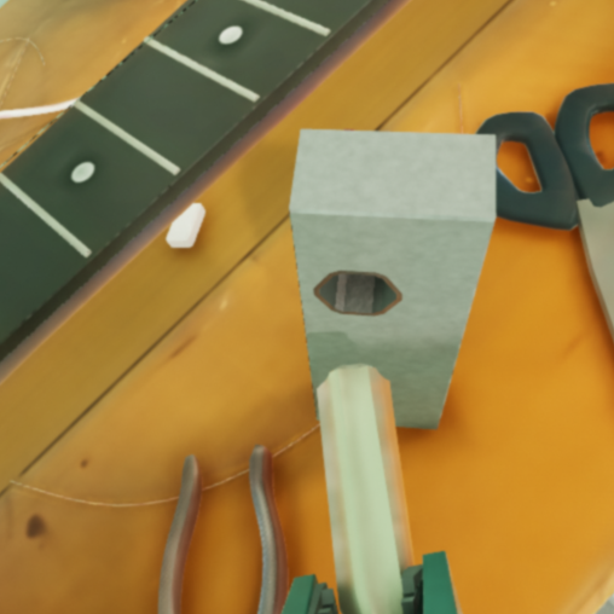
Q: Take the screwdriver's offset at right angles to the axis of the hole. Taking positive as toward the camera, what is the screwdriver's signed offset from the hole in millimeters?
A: -1.7 mm

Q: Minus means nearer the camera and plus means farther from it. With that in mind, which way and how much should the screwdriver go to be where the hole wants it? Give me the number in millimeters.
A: -1.7 mm

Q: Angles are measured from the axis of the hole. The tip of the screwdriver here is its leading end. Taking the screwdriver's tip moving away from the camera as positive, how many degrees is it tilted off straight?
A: 12°

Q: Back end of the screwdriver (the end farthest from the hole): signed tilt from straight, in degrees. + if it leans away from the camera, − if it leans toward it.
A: -12°

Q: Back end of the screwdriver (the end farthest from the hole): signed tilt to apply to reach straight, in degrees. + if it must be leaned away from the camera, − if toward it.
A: 12°

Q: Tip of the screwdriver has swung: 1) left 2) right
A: 1

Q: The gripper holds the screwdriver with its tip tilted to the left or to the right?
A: The tip is tilted to the left.

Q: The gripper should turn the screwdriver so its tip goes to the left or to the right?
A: So the tip goes to the right.
